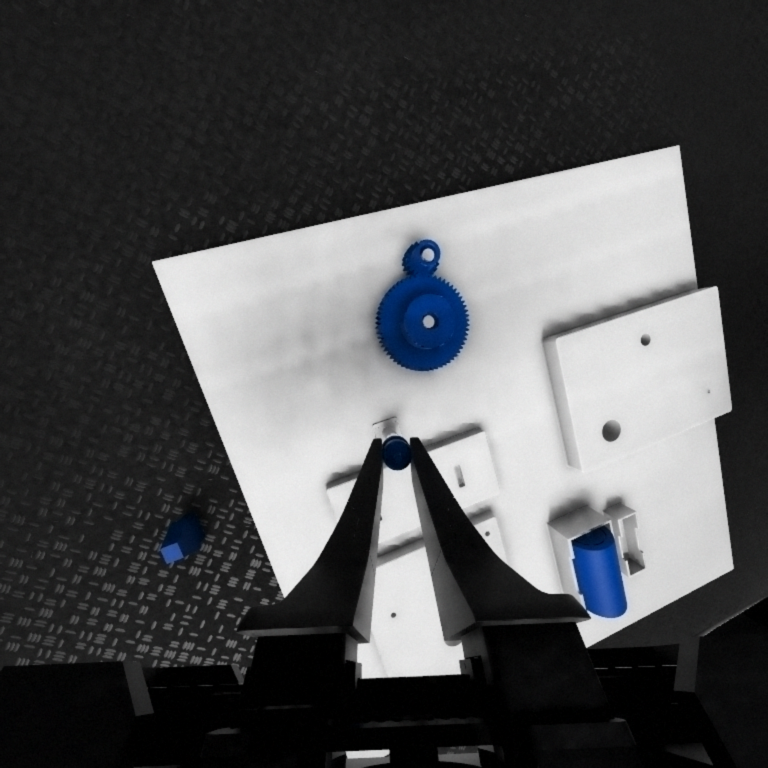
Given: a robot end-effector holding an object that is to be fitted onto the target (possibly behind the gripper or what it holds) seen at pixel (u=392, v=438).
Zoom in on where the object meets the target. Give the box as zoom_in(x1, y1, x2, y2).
zoom_in(350, 390, 450, 490)
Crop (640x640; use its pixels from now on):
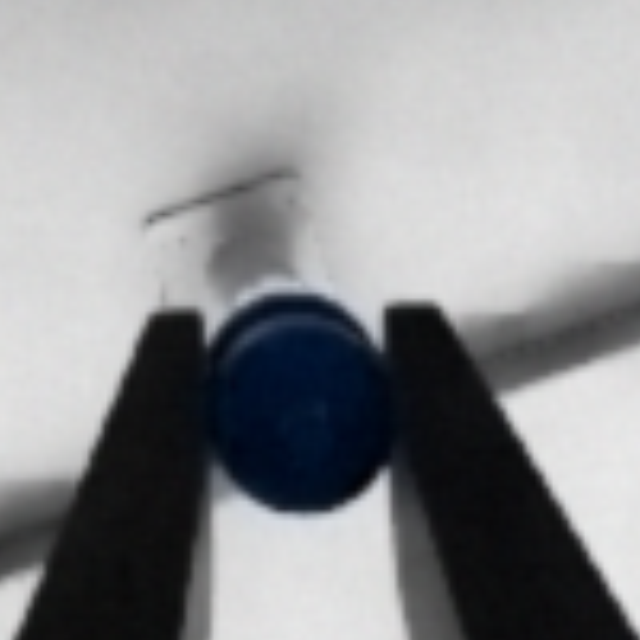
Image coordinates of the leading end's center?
x=291, y=382
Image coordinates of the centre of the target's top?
x=273, y=313
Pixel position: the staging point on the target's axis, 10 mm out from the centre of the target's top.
x=296, y=343
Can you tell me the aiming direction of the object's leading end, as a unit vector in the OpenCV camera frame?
[-0.02, 0.06, 1.00]
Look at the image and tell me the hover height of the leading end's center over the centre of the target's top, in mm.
31.4
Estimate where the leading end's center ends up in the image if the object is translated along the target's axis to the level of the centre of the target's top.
x=219, y=279
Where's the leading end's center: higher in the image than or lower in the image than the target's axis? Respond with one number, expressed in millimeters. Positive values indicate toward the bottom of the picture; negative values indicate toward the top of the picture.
-3.7
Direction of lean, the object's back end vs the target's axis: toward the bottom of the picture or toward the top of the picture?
up
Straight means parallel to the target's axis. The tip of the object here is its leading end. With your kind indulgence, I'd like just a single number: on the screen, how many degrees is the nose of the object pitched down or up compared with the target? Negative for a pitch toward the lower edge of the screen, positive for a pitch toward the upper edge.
-8°
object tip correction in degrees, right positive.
-9
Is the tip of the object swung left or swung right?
It's swung right.
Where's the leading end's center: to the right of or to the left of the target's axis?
left
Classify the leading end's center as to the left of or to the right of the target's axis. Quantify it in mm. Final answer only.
5.4 mm left
